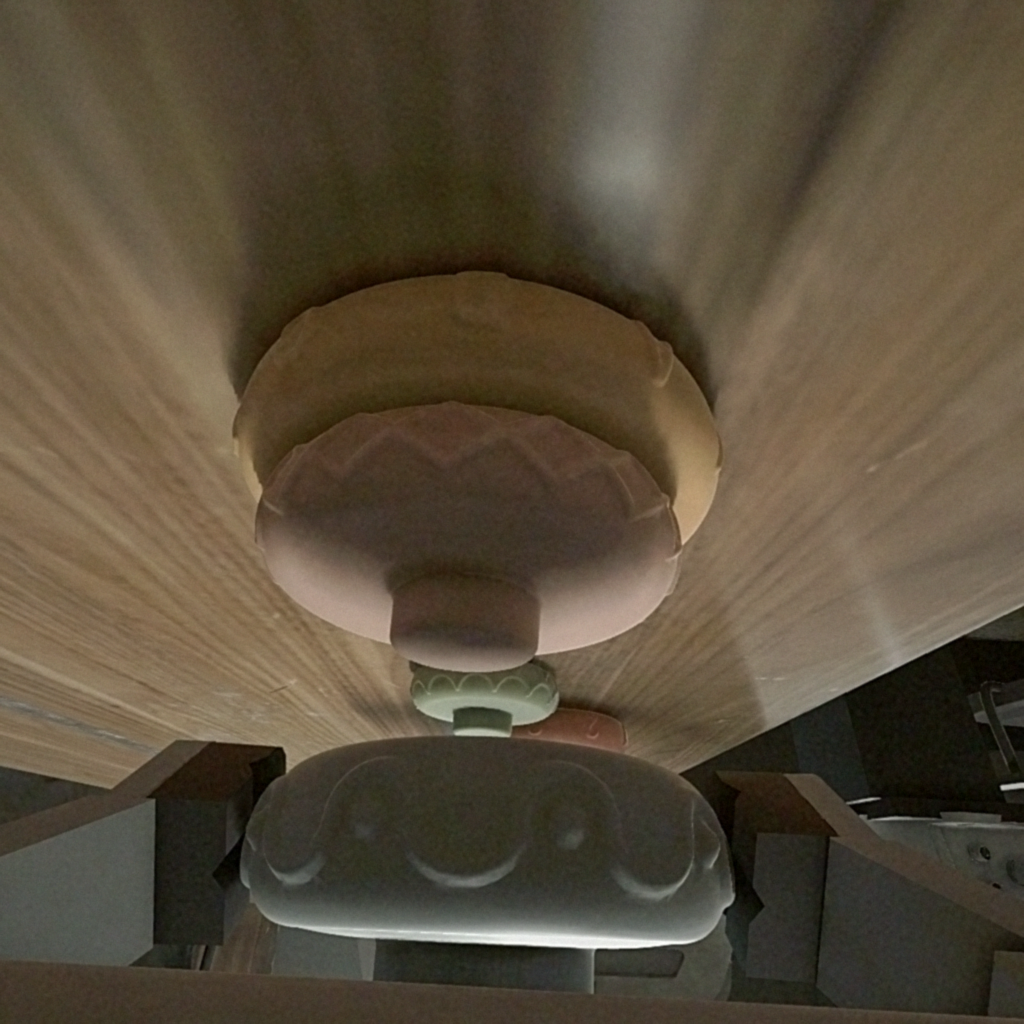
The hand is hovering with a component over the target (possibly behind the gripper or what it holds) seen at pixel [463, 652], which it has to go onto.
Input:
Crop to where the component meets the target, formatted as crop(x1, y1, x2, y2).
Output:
crop(190, 464, 750, 1024)
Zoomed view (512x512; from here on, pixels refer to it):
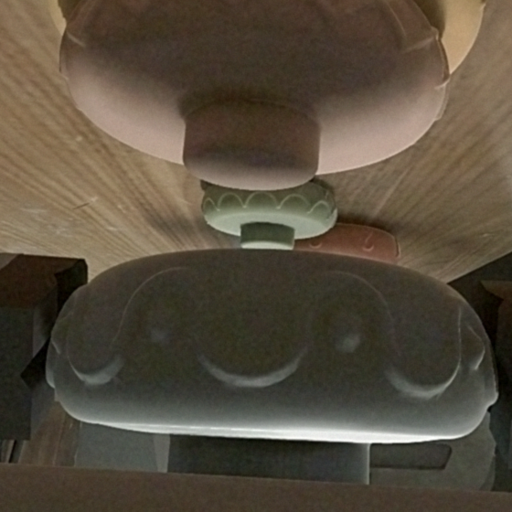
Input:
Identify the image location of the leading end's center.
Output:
(277, 293)
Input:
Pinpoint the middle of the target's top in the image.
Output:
(249, 172)
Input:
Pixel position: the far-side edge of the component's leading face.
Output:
(271, 322)
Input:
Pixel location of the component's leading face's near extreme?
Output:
(288, 241)
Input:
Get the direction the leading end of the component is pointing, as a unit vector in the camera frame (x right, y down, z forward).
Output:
[0.04, -0.80, 0.60]
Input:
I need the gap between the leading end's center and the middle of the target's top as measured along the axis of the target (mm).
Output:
21
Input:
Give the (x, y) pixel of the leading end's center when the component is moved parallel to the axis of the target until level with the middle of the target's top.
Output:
(284, 161)
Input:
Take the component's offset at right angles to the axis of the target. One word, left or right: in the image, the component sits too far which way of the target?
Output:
right
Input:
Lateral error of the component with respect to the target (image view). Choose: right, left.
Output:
Right
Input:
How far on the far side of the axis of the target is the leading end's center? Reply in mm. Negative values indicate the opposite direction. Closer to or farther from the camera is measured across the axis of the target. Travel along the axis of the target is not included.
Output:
-7
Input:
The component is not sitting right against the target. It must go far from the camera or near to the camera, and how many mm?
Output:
Far from the camera, by 7 mm.
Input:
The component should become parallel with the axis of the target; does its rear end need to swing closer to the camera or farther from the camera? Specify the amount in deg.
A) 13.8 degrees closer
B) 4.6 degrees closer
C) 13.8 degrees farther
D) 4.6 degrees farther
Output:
D
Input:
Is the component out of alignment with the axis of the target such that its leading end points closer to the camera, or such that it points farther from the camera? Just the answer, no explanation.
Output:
farther
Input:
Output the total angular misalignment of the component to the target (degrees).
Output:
4.6
